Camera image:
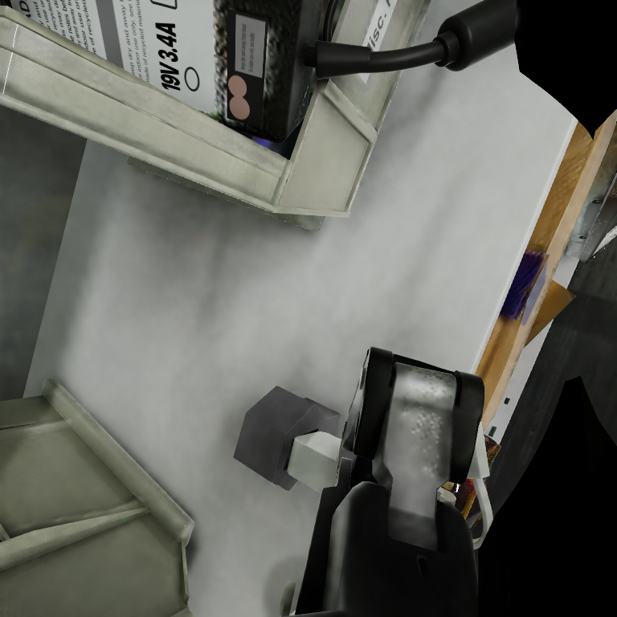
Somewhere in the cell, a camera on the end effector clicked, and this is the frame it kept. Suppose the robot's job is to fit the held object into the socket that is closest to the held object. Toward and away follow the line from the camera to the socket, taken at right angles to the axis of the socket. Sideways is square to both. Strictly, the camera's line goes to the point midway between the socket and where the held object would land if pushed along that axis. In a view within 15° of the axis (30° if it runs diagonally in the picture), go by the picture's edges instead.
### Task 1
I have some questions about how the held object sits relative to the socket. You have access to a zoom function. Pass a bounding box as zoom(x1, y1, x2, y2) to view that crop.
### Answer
zoom(210, 370, 350, 510)
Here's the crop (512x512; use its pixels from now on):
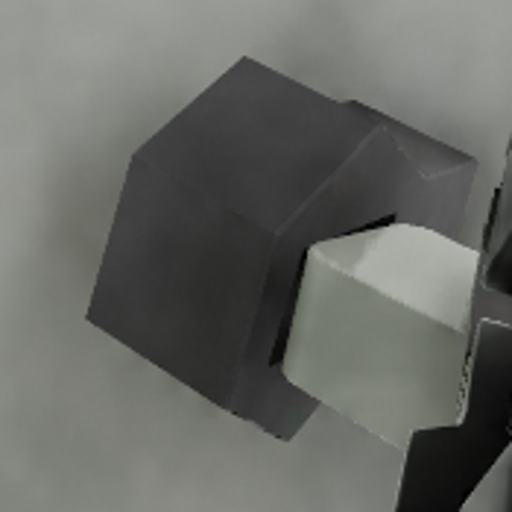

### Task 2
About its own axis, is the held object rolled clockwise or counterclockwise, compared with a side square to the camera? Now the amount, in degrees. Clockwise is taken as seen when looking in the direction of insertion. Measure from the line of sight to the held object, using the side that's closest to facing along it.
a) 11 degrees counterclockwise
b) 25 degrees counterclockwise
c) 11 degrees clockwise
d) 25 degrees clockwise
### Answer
b

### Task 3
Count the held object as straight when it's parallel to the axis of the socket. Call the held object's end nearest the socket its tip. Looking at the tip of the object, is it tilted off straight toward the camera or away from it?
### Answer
Away

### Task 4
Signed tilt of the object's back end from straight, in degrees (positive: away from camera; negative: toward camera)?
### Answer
-9°

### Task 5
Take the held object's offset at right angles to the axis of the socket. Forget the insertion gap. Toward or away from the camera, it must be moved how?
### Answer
Away from the camera

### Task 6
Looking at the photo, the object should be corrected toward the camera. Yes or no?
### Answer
No

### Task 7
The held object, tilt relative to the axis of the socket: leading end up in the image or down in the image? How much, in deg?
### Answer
Down, 1 degree

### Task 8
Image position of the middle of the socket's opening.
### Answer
[335, 286]

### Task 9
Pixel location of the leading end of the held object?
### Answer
[341, 290]

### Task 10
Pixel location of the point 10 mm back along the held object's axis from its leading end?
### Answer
[400, 322]

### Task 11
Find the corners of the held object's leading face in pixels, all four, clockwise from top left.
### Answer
[299, 243], [404, 220], [379, 332], [272, 367]

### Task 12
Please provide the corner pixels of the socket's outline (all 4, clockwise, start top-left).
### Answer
[302, 249], [397, 211], [365, 319], [267, 368]

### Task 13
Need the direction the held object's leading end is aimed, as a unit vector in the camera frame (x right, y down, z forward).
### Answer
[-0.76, -0.19, 0.62]

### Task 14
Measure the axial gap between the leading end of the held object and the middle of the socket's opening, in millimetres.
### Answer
7 mm
